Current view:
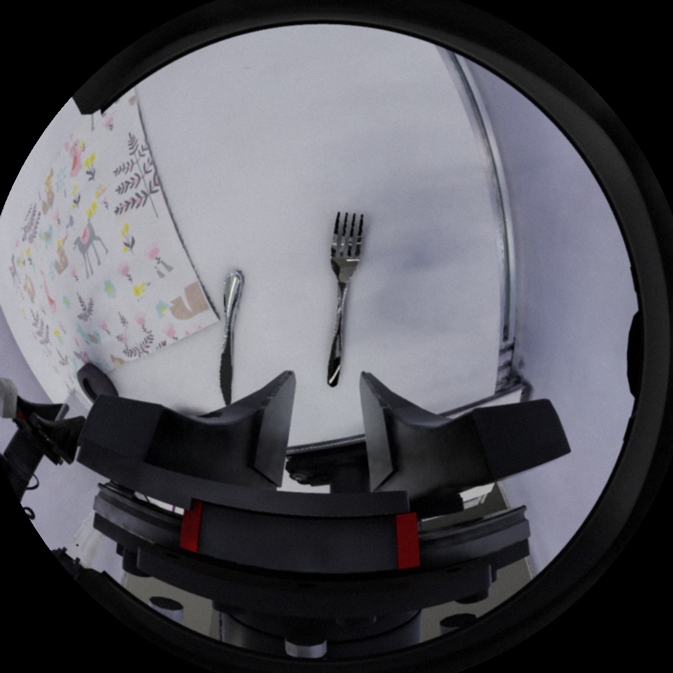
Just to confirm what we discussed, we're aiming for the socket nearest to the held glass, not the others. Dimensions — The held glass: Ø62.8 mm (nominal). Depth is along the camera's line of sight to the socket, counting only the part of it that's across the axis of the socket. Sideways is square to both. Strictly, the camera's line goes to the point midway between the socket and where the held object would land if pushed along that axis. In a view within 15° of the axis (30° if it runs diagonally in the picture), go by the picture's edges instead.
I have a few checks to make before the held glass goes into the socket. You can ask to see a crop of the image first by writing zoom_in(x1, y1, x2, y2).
zoom_in(40, 340, 140, 440)
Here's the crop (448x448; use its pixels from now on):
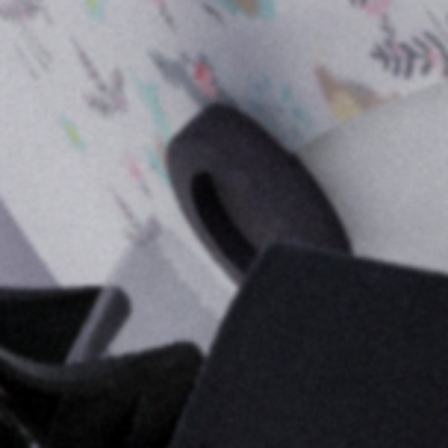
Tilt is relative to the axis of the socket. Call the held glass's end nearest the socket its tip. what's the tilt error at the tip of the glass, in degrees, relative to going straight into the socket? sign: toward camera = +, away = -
+7°
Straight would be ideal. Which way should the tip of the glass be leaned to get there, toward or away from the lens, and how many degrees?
Away from the lens, 7°
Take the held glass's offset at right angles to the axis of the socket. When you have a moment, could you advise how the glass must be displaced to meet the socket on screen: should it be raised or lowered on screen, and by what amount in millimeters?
Lowered, 2.2 mm
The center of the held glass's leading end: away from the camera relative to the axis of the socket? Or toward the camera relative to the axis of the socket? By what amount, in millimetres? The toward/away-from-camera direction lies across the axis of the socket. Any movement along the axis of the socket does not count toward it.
Unclear from this view: somewhere between 11.0 mm toward and 5.0 mm away. A closer look or another angle would help.
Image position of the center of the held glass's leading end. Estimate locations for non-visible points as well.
(198, 277)
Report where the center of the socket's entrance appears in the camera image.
(241, 236)
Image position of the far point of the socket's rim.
(224, 255)
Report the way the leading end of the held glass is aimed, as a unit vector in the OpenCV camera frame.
[0.10, -0.56, 0.82]
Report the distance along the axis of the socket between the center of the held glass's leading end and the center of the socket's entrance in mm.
31.5 mm
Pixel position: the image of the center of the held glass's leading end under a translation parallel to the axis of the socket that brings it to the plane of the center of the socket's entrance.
(242, 227)
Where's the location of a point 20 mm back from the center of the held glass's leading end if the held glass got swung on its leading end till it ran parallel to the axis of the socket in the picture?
(170, 310)
